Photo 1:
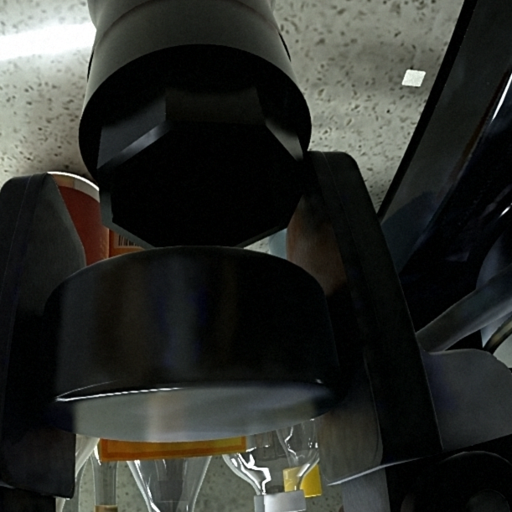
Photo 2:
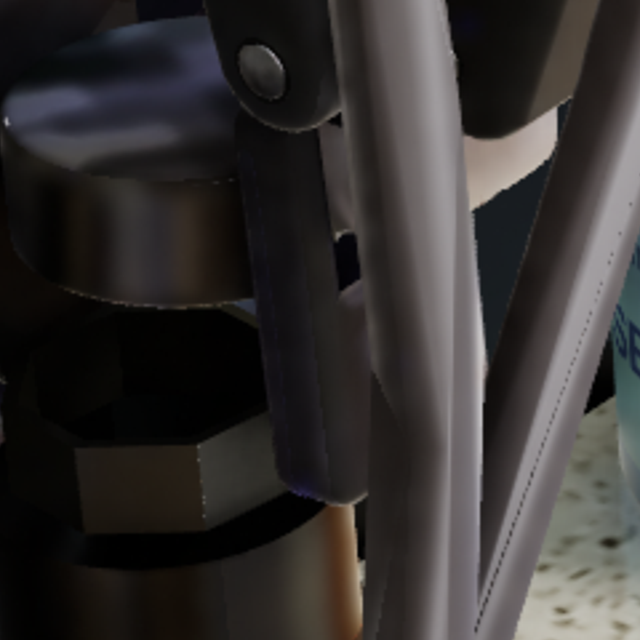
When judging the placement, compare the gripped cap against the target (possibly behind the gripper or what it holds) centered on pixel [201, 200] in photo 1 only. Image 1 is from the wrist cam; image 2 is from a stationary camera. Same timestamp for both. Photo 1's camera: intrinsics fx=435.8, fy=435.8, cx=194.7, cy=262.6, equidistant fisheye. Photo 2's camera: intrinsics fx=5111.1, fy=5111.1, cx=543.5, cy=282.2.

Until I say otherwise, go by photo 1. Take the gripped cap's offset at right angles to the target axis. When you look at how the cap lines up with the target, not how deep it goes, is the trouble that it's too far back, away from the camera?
Yes

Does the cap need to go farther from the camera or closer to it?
Closer to the camera, by 5 mm.

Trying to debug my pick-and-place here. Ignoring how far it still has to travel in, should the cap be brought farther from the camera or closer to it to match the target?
Closer

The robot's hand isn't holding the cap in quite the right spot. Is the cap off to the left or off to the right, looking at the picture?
It's off to the left.

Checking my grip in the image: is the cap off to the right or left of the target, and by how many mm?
Left, 3 mm

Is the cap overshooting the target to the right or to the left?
left
